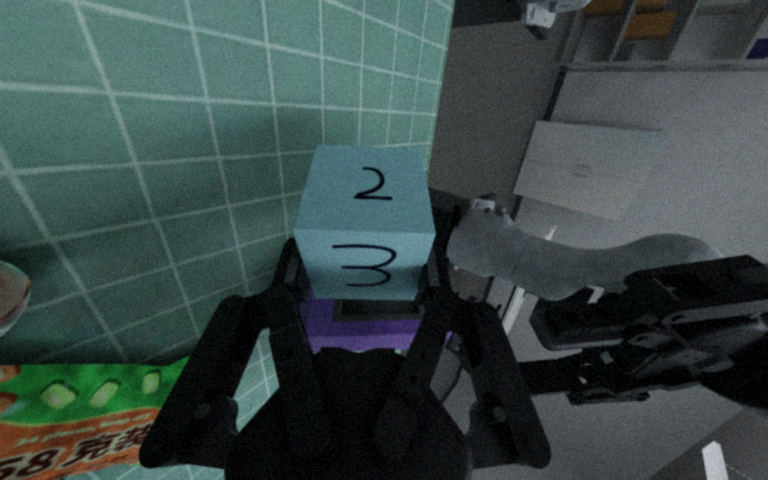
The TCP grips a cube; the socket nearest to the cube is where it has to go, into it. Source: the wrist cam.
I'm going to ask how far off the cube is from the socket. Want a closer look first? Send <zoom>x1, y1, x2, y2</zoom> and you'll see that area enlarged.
<zoom>230, 140, 540, 450</zoom>
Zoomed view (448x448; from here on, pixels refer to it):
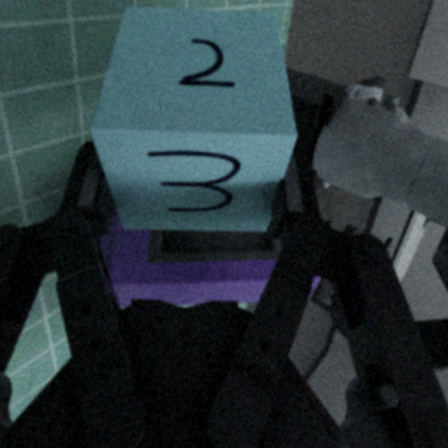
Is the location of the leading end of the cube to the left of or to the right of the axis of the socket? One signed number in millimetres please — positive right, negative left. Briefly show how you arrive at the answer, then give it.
Leading end at [198, 167], socket at [215, 197]
Gap along the axis ≈ 49.1 mm
Pushed straight in, it lands at [199, 216]
Its miss has a component of 15.4 px left
Scale that way ≈ 1.6 px/mm
Offset = 15.4 / 1.6 = 9.6 mm
Answer: -9.6
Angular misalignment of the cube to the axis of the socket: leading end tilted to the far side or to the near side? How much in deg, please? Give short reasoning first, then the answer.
Leading end at [198, 167]
50 mm back along its center line: [198, 97]
If it were straight, that would be at [195, 94]
The difference has a component of 3.0 px to the near side
At about 1.64 px/mm, that's 3.0 / 1.64 = 1.8 mm
Its rear end leans asin(1.8 / 50) = 2° that way, so its leading end points to the far side
Answer: 2° to the far side
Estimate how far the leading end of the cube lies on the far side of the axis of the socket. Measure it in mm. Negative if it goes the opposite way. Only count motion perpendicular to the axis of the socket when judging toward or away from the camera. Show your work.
Leading end at [198, 167], socket at [215, 197]
Gap along the axis ≈ 49.1 mm
Pushed straight in, it lands at [199, 216]
Its miss has a component of 18.5 px to the near side
Scale that way ≈ 1.38 px/mm
Offset = 18.5 / 1.38 = 13.4 mm
Answer: -13.4
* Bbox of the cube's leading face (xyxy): [123, 115, 266, 232]
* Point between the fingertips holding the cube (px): [196, 146]
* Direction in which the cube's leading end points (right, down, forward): [-0.05, 0.62, 0.78]
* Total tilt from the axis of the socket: 2°
